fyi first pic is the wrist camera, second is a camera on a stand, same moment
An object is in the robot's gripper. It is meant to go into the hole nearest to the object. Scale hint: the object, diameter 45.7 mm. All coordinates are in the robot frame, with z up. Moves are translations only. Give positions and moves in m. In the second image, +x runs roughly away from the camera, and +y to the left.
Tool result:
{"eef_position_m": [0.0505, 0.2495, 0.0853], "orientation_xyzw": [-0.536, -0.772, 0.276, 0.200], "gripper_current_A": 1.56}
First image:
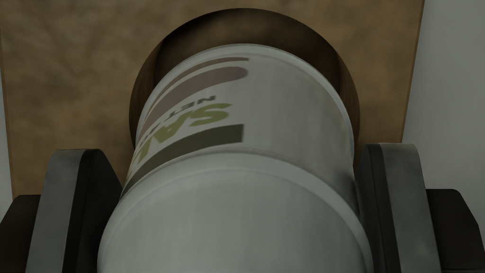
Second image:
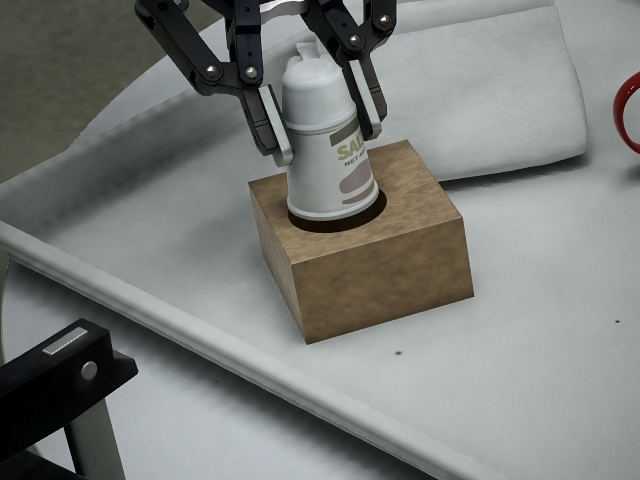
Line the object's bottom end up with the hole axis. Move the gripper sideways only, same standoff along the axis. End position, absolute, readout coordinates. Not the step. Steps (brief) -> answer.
Now at [0.0505, 0.2495, 0.0853]
Move by [-0.0041, -0.0015, 0.0000]
x: 0.0505 - 0.0041 = 0.0464
y: 0.2495 - 0.0015 = 0.2480
z: 0.0853 + 0.0000 = 0.0853
So: [0.0464, 0.2480, 0.0853]
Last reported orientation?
[-0.536, -0.772, 0.276, 0.200]
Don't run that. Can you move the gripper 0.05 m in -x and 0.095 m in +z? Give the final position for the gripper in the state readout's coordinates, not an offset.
[0.0005, 0.2495, 0.1803]
